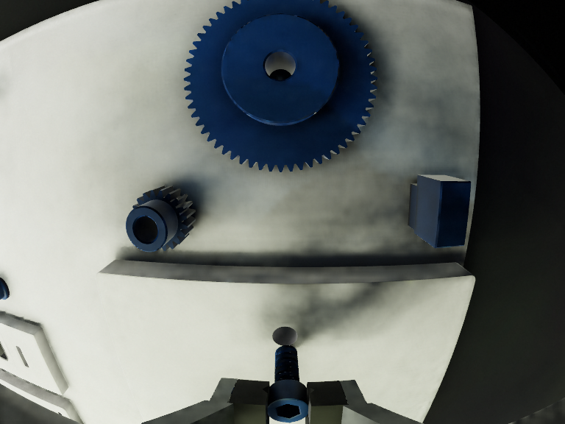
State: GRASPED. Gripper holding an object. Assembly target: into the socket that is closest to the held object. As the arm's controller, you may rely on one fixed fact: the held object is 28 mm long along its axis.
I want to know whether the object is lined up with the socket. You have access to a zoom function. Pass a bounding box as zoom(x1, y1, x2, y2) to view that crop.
zoom(220, 314, 330, 424)
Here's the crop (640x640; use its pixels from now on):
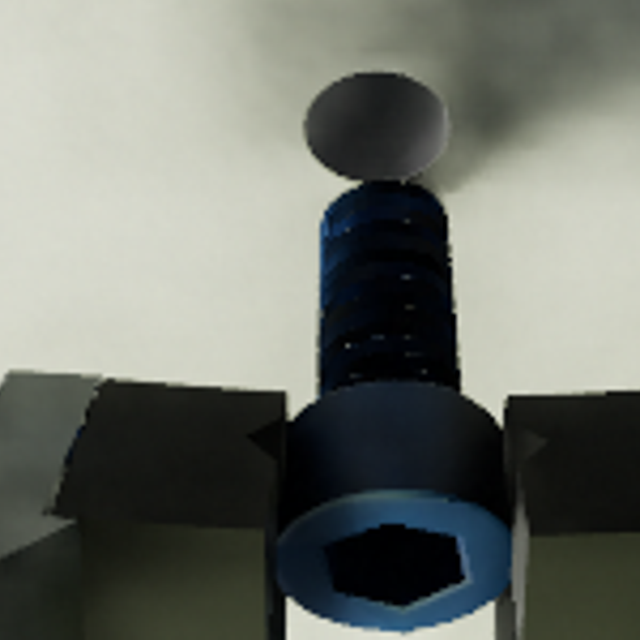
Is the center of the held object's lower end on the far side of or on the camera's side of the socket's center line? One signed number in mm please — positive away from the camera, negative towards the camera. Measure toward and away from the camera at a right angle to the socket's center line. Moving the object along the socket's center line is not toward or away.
4.3
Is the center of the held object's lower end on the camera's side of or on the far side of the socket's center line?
Far side
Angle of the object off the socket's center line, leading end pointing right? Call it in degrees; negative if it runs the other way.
-1
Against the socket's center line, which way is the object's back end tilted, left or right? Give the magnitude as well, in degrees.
Right, 1°
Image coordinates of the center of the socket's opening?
(376, 129)
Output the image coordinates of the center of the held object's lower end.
(383, 222)
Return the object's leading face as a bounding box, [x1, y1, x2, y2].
[319, 173, 447, 268]
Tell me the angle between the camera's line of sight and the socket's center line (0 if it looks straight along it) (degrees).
37°
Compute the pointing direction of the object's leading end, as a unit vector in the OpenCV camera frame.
[-0.01, -0.23, 0.97]
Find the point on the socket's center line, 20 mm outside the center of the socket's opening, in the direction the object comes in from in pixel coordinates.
(379, 347)
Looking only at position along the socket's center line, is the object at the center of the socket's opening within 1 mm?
No
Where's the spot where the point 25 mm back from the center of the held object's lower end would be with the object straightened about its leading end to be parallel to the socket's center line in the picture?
(388, 523)
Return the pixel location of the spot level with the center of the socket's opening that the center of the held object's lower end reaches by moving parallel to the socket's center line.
(383, 180)
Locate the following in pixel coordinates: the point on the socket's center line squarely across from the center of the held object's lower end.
(377, 171)
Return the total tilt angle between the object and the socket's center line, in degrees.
1°
